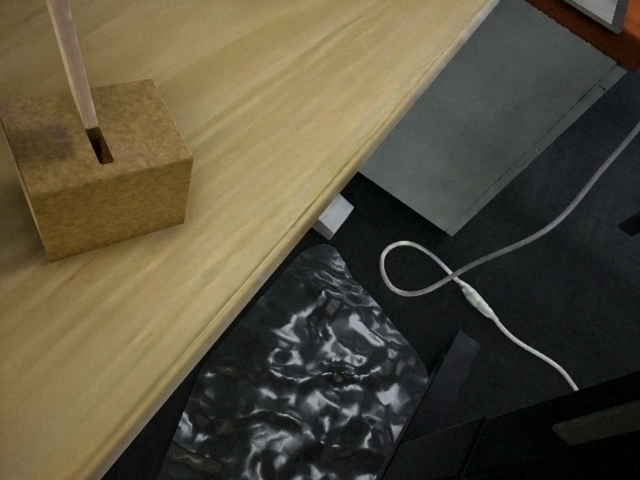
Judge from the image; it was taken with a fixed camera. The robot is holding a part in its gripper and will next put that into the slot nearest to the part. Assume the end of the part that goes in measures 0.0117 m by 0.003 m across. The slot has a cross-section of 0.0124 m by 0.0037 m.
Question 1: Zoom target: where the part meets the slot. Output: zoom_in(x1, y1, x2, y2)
zoom_in(0, 0, 270, 270)
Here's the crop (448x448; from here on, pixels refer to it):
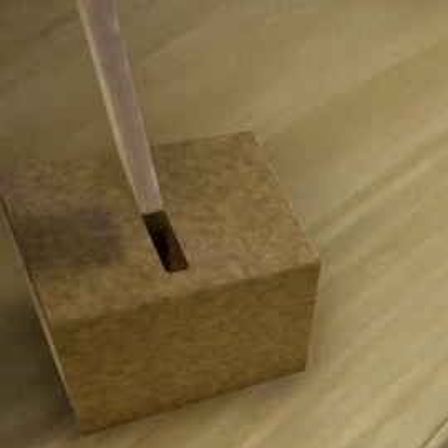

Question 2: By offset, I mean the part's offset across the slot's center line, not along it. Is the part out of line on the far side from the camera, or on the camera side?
On the far side from the camera, 2.4 mm.

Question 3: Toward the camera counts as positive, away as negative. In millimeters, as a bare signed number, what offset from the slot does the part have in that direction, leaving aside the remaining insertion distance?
-2.4

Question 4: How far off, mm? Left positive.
2.3 mm

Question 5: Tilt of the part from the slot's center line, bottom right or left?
right

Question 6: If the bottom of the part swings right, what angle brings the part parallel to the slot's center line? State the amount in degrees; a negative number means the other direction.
-5
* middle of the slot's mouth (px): (165, 241)
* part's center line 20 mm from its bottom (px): (116, 88)
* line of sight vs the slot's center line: 38°
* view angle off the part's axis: 41°
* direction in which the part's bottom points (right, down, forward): [-0.22, 0.45, 0.86]
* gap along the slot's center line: 0.0091 m
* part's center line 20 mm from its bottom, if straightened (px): (130, 86)
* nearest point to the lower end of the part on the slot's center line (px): (161, 203)
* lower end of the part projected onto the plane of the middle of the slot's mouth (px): (148, 229)
